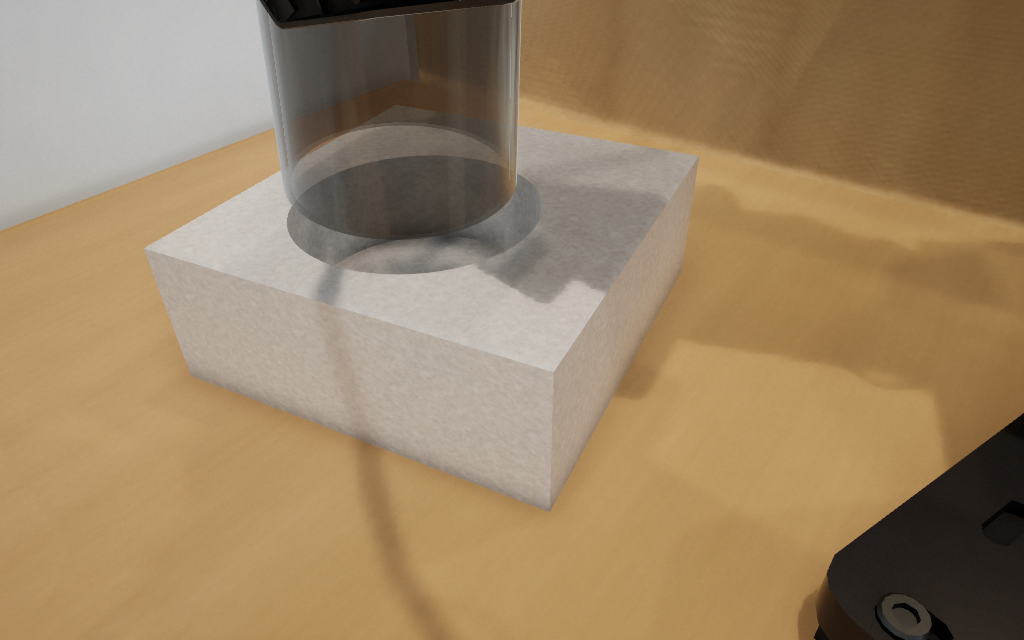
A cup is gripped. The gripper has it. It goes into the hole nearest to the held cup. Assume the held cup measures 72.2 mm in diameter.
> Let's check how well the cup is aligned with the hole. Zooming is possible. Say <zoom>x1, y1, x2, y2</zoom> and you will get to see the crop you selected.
<zoom>140, 0, 620, 480</zoom>
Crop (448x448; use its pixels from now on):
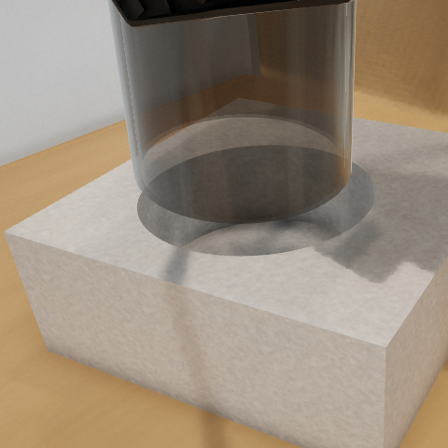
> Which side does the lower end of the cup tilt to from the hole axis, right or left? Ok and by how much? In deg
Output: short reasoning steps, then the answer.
Lower end at (244, 162)
30 mm back along its center line: (239, 76)
If it were straight, that would be at (234, 72)
The difference has a component of 4.7 px right
At about 3.27 px/mm, that's 4.7 / 3.27 = 1.4 mm
Its rear end leans asin(1.4 / 30) = 3° that way, so its lower end points left
=> left, 3 degrees
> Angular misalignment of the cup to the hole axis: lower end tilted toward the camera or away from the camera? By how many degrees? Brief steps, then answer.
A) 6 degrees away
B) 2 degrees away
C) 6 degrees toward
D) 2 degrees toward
If it were straight, the cup would be seen about 66° from end-on
It's seen about 60° from end-on
Its rear end leans 66 - 60 = 6° toward the camera, so its lower end points away from the camera
=> A
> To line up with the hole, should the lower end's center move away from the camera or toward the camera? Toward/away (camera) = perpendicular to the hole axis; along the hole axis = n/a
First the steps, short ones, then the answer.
Lower end at (244, 162), hole at (258, 192)
Gap along the axis ≈ 4.3 mm
Pushed straight in, it lands at (246, 174)
Its miss has a component of 19.3 px away from the camera
Scale that way ≈ 1.34 px/mm
Offset = 19.3 / 1.34 = 14.4 mm
=> toward
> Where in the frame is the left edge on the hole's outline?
(137, 203)
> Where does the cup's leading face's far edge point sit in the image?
(240, 114)
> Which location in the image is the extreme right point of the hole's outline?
(373, 182)
